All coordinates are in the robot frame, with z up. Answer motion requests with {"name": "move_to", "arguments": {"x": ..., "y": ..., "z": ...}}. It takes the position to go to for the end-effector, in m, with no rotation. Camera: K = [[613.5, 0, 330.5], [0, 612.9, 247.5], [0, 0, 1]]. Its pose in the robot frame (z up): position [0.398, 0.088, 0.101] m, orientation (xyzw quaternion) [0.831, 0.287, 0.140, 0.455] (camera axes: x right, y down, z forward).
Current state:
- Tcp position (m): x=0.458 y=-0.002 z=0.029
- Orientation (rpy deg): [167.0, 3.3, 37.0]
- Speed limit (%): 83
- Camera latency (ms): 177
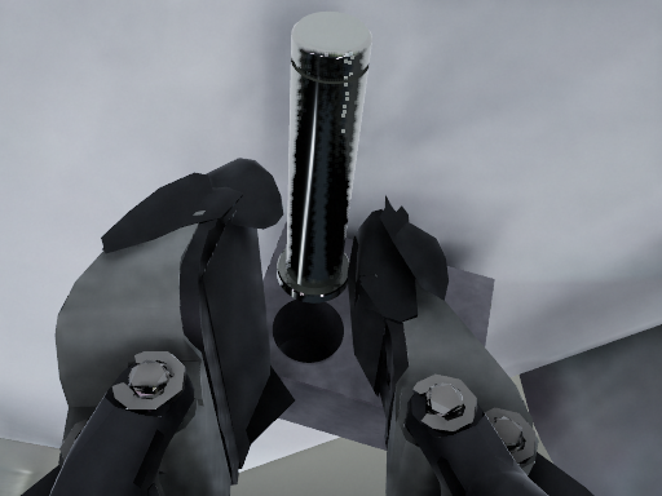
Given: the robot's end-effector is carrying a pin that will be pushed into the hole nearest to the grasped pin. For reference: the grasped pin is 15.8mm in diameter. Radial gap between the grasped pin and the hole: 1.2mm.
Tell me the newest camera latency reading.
177 ms
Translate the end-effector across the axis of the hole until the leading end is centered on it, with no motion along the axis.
{"name": "move_to", "arguments": {"x": 0.458, "y": -0.002, "z": 0.029}}
